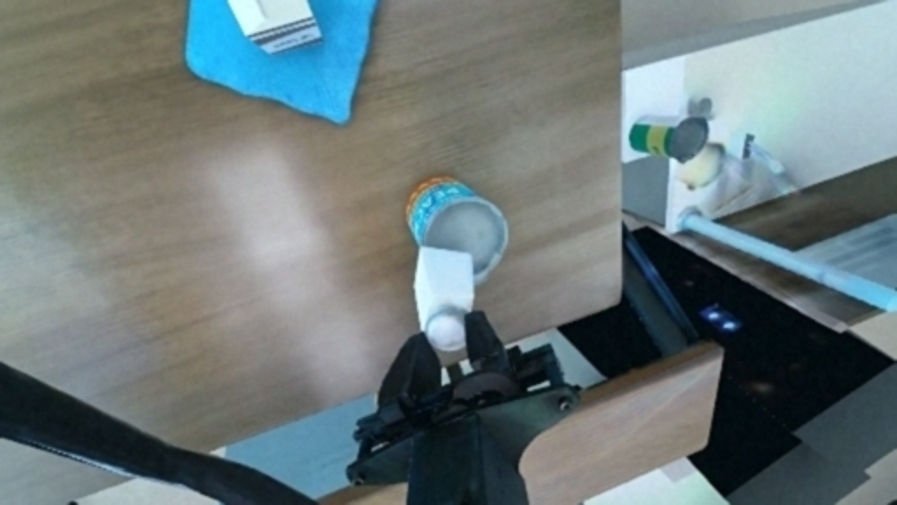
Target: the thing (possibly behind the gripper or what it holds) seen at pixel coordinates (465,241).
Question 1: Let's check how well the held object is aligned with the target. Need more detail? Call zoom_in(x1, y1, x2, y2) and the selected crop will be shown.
zoom_in(310, 160, 560, 410)
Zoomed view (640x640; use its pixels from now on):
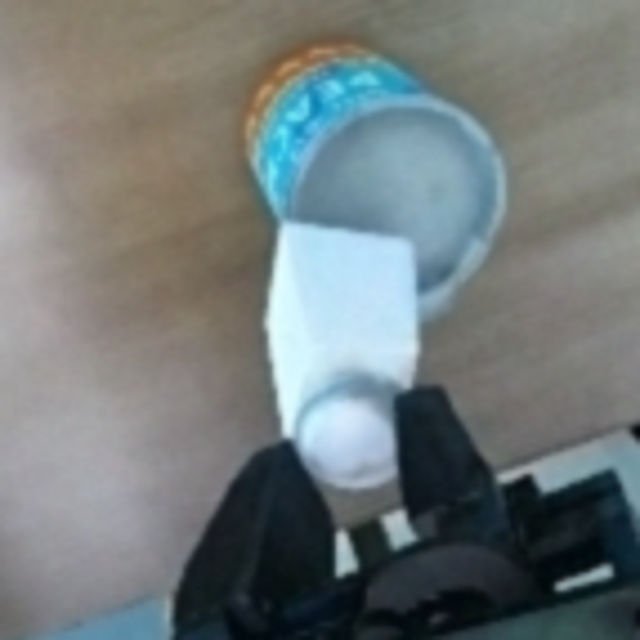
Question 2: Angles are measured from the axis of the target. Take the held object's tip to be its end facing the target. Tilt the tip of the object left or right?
Left
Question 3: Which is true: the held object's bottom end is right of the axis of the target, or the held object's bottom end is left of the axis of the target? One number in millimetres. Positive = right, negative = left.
-19.7
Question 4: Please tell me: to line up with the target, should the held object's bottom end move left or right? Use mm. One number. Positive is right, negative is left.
19.7
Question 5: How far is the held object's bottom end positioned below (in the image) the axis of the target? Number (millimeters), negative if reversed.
17.9
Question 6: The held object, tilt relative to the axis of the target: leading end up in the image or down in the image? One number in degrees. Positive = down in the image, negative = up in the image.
-2
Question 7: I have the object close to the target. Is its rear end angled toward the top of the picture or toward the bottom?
Bottom
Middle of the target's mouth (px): x=397, y=209
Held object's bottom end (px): x=336, y=280
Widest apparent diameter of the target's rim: 212 px
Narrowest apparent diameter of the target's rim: 185 px
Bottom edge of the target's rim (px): x=395, y=303
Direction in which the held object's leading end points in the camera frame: [-0.09, -0.44, 0.90]
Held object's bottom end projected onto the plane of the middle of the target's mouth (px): x=331, y=273
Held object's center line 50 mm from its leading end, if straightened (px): x=386, y=372
